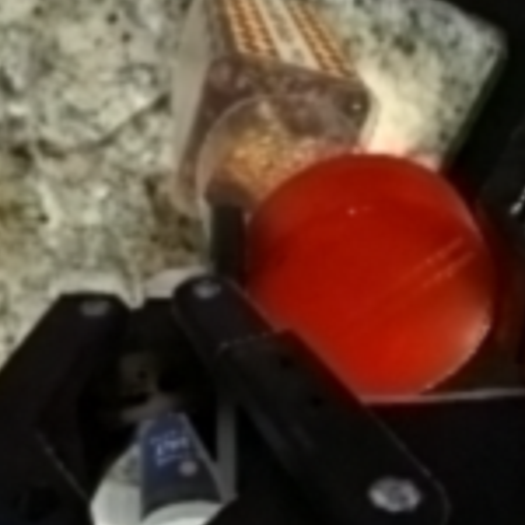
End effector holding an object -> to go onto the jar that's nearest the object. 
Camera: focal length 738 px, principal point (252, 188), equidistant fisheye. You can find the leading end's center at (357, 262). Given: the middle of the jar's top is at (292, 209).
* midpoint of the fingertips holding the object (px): (357, 236)
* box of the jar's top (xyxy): [201, 127, 379, 281]
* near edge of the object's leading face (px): (324, 158)
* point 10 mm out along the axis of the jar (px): (297, 229)
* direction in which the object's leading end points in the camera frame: [-0.04, -0.45, 0.89]
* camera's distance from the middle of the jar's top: 20.7 cm
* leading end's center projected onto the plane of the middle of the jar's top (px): (326, 184)
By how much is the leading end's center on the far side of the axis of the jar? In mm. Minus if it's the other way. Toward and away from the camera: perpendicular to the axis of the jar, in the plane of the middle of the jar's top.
-4.1
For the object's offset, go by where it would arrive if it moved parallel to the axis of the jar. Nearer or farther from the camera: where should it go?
farther
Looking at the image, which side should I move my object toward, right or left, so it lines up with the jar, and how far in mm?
Left, 11.5 mm
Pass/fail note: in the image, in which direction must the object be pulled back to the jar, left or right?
Left
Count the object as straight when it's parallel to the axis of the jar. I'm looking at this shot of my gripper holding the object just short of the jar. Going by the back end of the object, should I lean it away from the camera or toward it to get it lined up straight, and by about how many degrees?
Away from the camera, 4°
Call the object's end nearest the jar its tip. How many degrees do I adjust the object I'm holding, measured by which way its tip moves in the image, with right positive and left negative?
-3°
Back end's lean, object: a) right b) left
b
